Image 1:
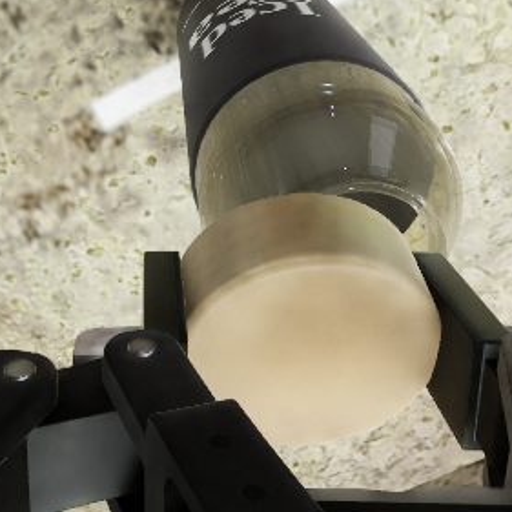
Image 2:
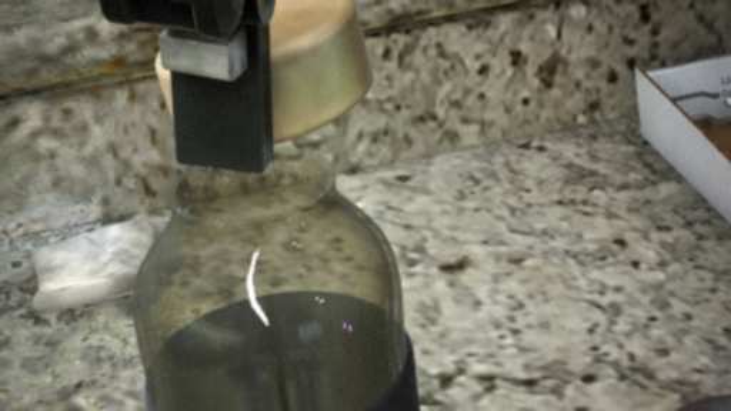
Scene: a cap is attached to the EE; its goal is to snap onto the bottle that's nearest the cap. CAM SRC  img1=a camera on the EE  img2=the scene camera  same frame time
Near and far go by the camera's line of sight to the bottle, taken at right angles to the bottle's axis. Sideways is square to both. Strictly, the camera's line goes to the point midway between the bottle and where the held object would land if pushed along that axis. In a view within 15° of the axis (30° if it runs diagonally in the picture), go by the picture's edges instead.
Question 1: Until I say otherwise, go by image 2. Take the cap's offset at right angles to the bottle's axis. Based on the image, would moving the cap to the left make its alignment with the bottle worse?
No

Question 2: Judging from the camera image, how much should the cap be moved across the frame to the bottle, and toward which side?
9 mm toward the left

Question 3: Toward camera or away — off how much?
14 mm away from the camera.

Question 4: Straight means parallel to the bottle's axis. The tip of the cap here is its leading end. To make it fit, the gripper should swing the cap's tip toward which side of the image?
Left

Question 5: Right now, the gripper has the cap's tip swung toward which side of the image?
Right

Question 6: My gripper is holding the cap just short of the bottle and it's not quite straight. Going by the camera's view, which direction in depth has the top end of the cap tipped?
Away from the camera

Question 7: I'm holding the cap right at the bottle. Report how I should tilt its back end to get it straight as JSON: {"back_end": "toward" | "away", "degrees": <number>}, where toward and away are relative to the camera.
{"back_end": "toward", "degrees": 3}
